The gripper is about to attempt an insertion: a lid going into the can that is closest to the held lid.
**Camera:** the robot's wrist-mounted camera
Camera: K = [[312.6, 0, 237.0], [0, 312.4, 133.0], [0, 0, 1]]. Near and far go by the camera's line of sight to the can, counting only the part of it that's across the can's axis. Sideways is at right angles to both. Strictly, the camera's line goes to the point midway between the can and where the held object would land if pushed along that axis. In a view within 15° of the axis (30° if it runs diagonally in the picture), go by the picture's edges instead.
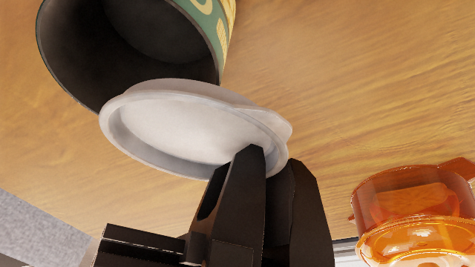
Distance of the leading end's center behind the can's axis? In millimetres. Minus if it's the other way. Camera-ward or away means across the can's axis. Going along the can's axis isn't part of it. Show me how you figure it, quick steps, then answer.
Leading end at [199, 128], can at [130, 69]
Gap along the axis ≈ 10.3 mm
Pushed straight in, it lands at [203, 110]
Its miss has a component of 10.2 px away from the viewer
Scale that way ≈ 1.94 px/mm
Offset = 10.2 / 1.94 = 5.3 mm
Answer: +5.3

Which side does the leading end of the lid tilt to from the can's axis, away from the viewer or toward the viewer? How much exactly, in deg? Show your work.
Leading end at [199, 128]
10 mm back along its center line: [193, 153]
If it were straight, that would be at [194, 149]
The difference has a component of 4.4 px away from the viewer
At about 1.79 px/mm, that's 4.4 / 1.79 = 2.5 mm
Its back end leans asin(2.5 / 10) = 14° that way, so its leading end points toward the viewer
Answer: toward, 14 degrees

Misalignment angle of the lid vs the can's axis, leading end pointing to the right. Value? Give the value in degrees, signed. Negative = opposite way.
-3
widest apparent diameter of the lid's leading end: 164 px
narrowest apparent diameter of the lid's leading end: 77 px
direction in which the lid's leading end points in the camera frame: [0.15, -0.87, 0.47]
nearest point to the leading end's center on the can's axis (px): [120, 88]
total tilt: 15 degrees
